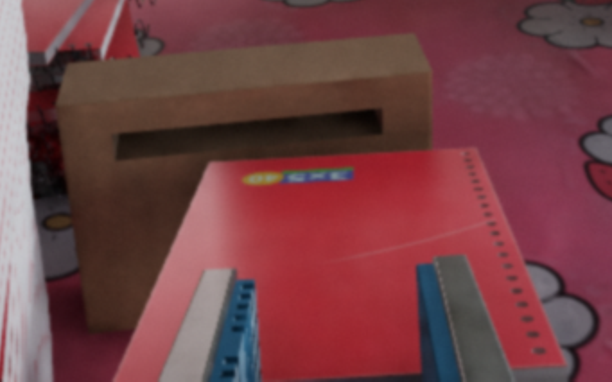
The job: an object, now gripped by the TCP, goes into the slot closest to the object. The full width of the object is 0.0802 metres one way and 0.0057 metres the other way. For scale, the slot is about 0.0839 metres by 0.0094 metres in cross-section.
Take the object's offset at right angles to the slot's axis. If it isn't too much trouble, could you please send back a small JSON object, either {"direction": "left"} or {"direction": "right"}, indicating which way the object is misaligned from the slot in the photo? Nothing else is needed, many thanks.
{"direction": "right"}
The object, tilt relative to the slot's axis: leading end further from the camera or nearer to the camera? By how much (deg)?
14° further
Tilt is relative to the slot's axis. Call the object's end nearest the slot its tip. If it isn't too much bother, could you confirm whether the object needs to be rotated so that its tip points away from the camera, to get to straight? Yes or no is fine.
No
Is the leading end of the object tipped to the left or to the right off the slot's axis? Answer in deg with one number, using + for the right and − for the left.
6
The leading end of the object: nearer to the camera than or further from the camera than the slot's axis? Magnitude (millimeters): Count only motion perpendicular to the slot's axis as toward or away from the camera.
5.2 mm further
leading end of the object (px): (343, 164)
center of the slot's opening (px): (250, 134)
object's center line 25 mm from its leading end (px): (343, 192)
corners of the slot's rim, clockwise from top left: (111, 134), (382, 108), (382, 134), (115, 161)
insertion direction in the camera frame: [-0.15, -0.33, 0.93]
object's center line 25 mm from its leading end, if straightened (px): (354, 211)
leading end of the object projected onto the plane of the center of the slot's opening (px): (336, 133)
